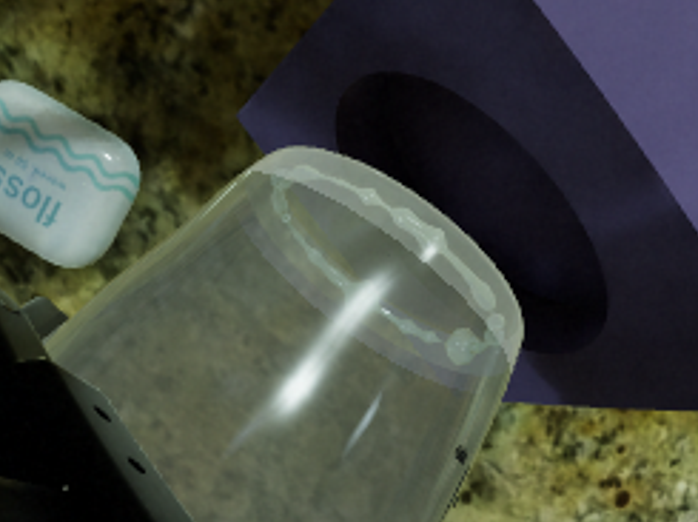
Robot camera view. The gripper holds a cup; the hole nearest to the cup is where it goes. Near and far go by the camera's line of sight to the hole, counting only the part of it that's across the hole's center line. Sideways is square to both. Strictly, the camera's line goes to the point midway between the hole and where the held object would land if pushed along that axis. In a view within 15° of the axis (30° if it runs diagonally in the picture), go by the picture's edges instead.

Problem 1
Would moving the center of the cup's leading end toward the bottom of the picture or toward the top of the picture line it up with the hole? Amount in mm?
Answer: down, 5.1 mm
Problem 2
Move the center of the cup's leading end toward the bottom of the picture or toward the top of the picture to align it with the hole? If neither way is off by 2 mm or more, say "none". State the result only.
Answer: down
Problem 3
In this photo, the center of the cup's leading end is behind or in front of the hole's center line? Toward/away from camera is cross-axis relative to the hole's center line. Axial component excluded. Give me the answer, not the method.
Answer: behind
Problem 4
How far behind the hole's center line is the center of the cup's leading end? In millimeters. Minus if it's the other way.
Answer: 11.7
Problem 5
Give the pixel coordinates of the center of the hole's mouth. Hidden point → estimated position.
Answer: x=458, y=224
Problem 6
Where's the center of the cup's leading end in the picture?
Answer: x=394, y=250
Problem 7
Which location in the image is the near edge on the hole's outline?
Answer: x=535, y=157
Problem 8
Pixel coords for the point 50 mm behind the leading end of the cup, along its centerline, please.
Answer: x=249, y=436
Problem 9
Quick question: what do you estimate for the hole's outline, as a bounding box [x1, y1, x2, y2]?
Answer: [334, 72, 607, 354]
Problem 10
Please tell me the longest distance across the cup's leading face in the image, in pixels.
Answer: 300 px
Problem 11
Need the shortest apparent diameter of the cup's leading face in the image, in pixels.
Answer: 110 px
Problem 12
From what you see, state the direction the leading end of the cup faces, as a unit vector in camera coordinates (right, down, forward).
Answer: [0.58, -0.67, 0.47]
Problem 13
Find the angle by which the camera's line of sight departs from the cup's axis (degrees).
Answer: 69°
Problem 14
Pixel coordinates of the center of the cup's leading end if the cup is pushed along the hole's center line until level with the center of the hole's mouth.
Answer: x=424, y=223
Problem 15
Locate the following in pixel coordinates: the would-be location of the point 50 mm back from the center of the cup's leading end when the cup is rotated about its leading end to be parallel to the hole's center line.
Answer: x=216, y=403
